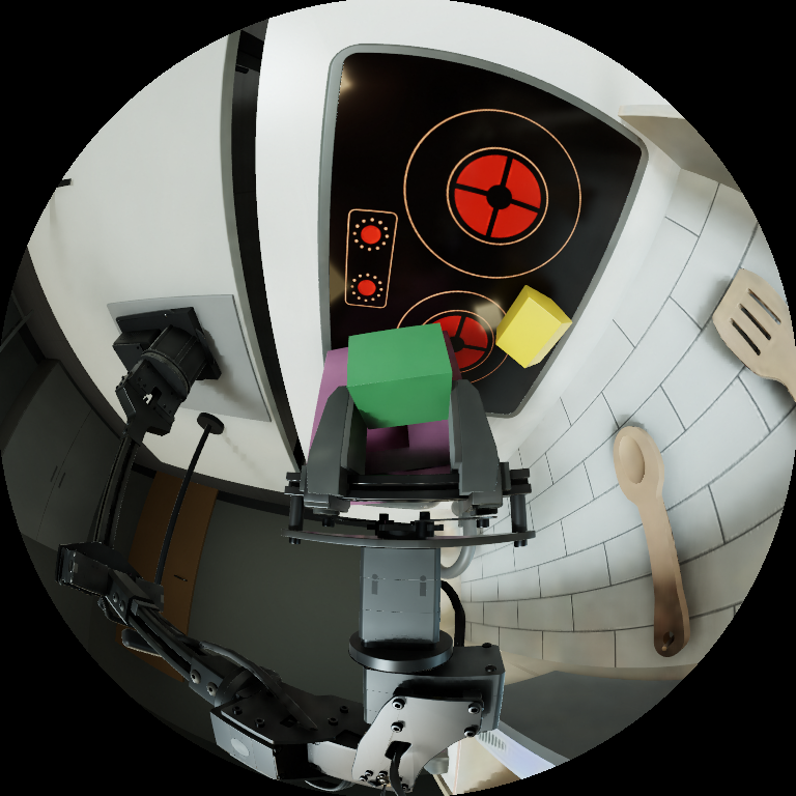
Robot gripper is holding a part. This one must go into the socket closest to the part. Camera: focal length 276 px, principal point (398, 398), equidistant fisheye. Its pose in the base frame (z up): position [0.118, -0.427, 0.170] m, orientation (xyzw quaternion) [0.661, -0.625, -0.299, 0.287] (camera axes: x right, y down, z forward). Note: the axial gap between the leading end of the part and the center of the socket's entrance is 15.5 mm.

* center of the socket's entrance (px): (368, 428)
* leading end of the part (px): (406, 401)
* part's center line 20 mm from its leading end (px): (401, 377)
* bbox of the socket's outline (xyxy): [328, 400, 409, 456]
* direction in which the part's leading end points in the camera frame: [0.13, 0.52, 0.84]
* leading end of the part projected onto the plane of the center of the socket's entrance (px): (410, 419)

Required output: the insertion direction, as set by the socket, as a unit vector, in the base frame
[-0.98, -0.21, 0.00]

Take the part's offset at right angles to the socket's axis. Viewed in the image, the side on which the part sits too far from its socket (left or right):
Right

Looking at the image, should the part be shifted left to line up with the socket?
Yes

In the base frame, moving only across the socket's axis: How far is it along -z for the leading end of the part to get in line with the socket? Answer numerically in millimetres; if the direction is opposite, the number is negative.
-3.5

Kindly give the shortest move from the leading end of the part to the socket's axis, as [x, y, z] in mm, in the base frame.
[-4.9, 22.4, 3.5]

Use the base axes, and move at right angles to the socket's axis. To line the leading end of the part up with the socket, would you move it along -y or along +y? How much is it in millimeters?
22.4 mm +y

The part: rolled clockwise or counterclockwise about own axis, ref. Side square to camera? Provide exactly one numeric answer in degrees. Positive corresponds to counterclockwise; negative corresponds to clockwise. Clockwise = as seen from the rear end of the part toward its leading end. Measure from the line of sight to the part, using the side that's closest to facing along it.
-4.3

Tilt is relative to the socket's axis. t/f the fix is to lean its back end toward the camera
false

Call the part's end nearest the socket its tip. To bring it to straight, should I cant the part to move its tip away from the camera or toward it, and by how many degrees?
Tip toward the camera, 9.9°

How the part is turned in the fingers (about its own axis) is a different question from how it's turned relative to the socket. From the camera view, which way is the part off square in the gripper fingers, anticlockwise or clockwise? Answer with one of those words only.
anticlockwise

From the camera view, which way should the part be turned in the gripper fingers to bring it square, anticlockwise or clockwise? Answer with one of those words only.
clockwise

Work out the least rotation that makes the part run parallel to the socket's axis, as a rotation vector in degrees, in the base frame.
[-2, 9, 3]
